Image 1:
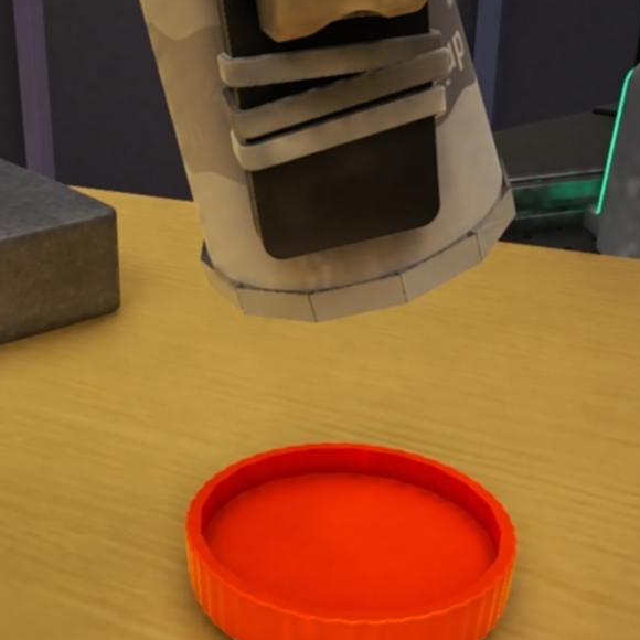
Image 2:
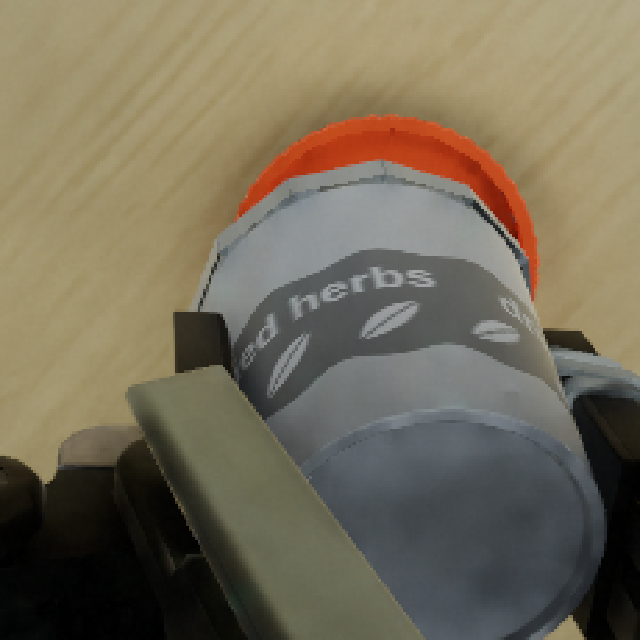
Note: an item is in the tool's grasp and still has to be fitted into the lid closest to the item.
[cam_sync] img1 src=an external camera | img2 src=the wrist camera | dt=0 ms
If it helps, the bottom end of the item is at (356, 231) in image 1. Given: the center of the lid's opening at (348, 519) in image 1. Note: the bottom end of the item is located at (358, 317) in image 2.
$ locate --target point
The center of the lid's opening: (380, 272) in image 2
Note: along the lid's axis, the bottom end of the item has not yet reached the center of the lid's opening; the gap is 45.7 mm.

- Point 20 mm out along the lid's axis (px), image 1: (353, 406)
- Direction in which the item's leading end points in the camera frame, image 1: [0.30, 0.79, 0.53]
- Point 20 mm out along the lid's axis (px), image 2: (388, 293)
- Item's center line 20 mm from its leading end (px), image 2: (382, 399)
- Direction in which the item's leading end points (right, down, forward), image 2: [-0.02, -0.52, 0.85]
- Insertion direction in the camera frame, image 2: [0.10, -0.22, 0.97]
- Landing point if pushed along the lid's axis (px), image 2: (346, 264)
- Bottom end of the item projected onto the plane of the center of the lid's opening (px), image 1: (344, 500)

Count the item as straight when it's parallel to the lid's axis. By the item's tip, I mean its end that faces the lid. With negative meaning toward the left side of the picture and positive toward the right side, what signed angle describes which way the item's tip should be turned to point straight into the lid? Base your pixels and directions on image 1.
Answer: -15°

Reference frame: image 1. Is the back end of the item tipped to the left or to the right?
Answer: left

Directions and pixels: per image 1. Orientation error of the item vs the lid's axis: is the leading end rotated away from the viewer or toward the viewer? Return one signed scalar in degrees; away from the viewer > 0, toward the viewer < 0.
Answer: 13

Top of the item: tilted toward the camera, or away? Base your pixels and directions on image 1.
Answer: Toward

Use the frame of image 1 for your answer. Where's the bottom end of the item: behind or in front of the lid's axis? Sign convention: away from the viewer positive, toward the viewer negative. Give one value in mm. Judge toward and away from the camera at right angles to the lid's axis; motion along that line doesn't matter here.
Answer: 5.7

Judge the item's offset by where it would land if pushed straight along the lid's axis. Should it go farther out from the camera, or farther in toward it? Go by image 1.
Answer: Farther in toward the camera, 5.7 mm.

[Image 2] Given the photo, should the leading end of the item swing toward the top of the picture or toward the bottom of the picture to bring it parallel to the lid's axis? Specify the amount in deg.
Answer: 19° down

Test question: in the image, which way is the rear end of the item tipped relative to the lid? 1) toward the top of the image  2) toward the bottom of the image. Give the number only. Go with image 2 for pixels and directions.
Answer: 2

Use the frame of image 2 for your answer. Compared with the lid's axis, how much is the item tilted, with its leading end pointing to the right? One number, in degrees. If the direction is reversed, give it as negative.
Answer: -7

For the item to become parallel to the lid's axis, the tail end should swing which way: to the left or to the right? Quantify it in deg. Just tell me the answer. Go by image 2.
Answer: 7° left
